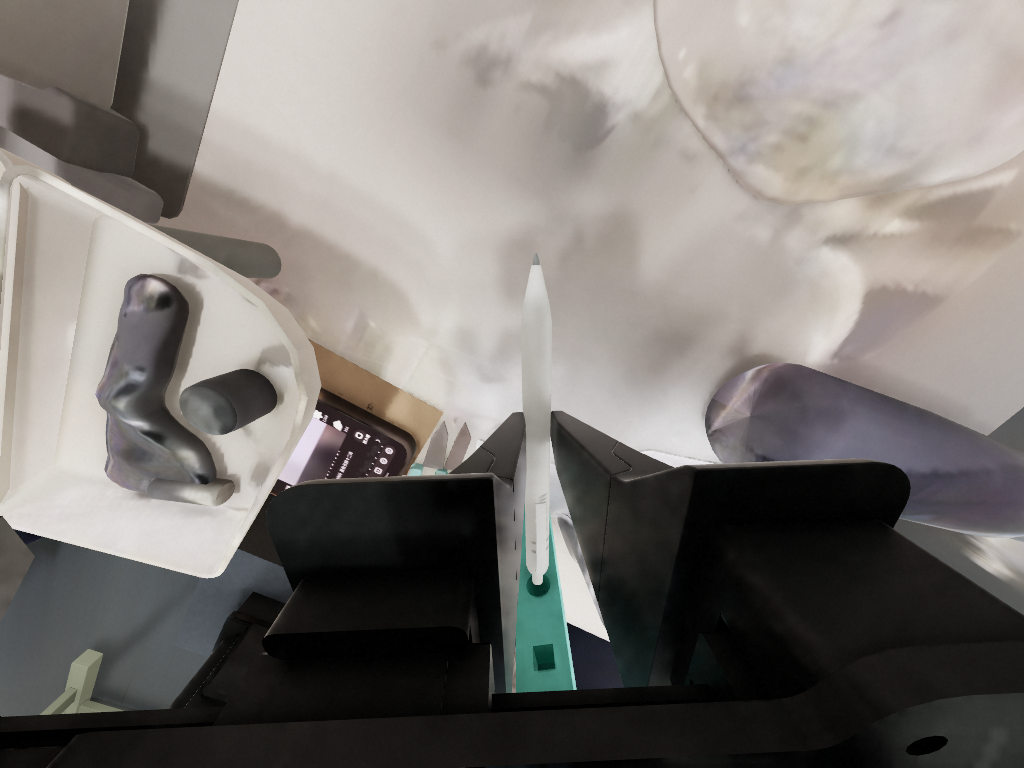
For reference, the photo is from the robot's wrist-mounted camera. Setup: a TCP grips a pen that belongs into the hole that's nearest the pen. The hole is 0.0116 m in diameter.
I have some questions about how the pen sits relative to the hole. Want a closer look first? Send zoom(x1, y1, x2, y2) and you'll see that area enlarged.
zoom(480, 490, 620, 630)
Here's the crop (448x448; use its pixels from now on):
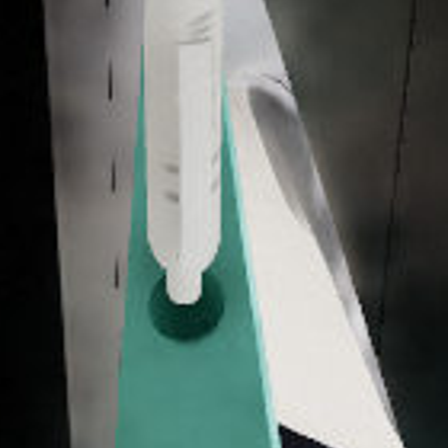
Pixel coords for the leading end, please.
(183, 291)
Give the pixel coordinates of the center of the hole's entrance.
(186, 302)
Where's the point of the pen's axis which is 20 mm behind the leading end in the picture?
(183, 187)
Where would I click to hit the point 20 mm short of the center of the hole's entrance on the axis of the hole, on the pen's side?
(161, 201)
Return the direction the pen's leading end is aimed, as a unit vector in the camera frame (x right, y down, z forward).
[0.03, 0.94, 0.34]
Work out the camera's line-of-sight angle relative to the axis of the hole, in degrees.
38.2
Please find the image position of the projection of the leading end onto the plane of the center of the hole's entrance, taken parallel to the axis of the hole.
(189, 314)
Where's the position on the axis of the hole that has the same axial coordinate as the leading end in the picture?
(180, 279)
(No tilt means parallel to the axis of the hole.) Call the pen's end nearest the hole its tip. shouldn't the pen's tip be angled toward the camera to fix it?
yes
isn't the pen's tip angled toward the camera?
no
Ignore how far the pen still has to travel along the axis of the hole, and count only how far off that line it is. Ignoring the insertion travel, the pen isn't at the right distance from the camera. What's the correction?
Move it farther from the camera.
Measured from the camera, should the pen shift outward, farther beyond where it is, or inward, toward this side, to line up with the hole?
Outward
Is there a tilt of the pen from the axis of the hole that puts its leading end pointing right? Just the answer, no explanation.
no
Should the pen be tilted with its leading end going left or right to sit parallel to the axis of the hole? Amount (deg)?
9.5° right
